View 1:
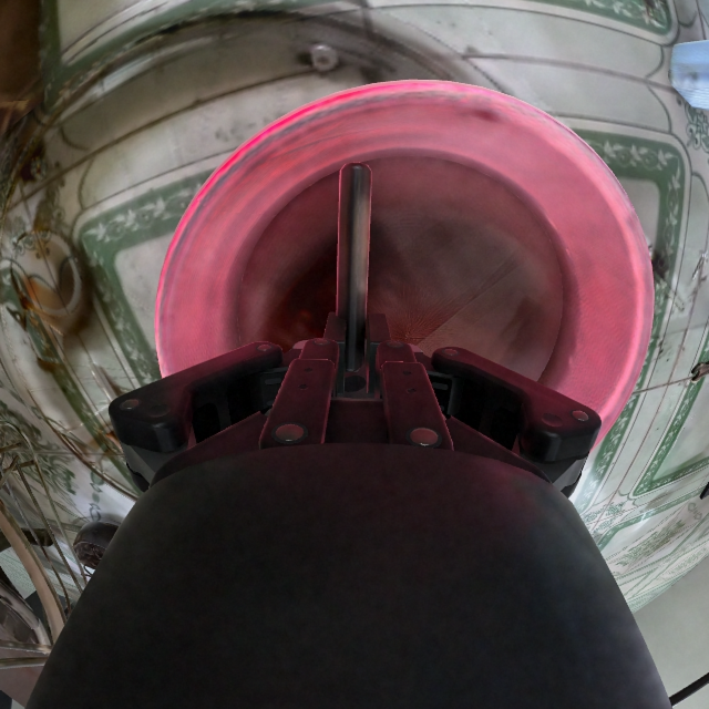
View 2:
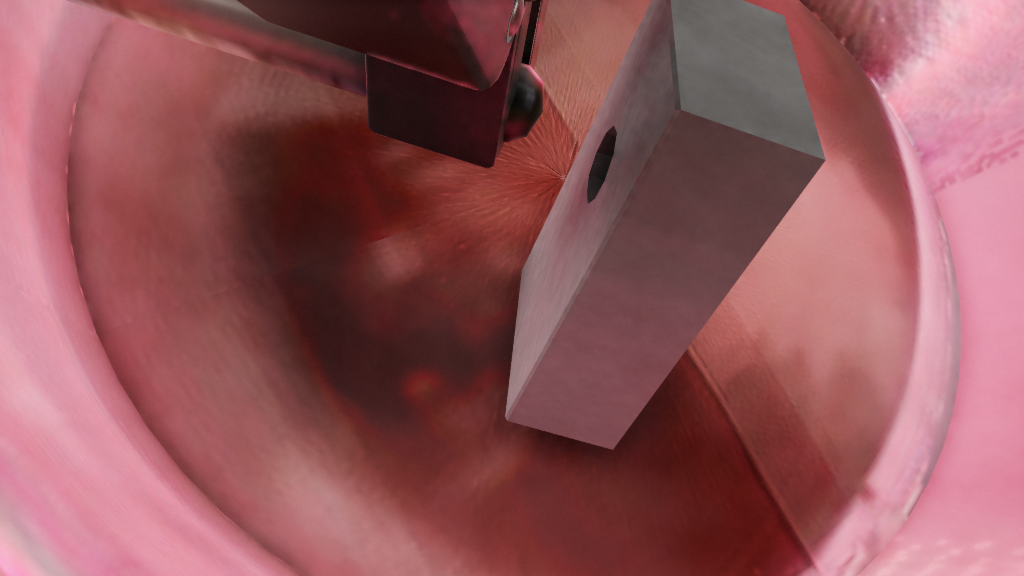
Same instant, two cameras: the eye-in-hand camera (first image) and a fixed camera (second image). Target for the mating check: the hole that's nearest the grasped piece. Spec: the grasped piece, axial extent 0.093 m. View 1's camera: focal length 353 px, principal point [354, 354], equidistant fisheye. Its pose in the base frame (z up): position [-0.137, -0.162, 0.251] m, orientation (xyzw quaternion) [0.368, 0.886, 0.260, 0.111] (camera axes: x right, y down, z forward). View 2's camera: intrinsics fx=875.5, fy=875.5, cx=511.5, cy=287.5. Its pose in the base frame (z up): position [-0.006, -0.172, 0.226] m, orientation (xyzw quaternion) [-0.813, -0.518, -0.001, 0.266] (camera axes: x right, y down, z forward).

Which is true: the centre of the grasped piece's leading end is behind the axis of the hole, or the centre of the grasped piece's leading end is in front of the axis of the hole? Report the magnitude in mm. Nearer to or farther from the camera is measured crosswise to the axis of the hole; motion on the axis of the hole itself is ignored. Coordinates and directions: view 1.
8 mm in front
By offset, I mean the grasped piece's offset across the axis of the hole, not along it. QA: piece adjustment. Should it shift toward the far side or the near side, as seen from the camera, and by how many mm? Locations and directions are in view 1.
Far side, 8 mm
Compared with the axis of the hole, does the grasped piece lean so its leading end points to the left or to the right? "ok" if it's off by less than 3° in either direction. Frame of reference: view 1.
left
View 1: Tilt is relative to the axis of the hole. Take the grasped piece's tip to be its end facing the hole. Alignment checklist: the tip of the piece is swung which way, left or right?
left
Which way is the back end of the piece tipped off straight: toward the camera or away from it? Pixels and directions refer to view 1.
The back end is tipped away from the camera.
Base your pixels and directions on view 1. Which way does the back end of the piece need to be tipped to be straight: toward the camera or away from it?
The back end needs to be tipped toward the camera.
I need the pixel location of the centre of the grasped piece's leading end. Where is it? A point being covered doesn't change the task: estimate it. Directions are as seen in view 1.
[349, 371]
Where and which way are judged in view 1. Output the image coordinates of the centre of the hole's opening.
[352, 383]
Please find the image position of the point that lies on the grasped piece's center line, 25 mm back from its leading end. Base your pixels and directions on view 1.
[351, 319]
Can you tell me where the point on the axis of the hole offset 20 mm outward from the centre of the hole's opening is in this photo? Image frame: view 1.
[347, 350]
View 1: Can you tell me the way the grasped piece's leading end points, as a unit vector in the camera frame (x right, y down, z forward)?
[-0.03, 0.92, 0.39]
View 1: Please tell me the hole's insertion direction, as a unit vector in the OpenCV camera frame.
[0.10, 0.84, 0.54]
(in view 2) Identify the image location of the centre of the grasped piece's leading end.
[542, 112]
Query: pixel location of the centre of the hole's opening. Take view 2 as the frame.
[600, 164]
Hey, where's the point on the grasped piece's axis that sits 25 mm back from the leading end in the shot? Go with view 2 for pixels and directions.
[399, 66]
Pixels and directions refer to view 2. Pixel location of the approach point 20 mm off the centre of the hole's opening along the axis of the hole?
[491, 128]
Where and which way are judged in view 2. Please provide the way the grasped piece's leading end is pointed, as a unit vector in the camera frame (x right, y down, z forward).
[0.95, 0.32, -0.06]
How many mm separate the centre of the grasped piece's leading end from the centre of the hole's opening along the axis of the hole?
13 mm
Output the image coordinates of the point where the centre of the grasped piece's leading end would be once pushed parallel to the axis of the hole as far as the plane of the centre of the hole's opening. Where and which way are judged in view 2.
[618, 137]
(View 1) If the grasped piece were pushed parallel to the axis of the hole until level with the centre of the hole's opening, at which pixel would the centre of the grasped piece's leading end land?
[352, 393]
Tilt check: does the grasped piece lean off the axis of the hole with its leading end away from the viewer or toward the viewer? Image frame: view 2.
toward
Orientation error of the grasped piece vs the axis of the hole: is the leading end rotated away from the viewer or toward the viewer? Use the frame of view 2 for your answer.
toward
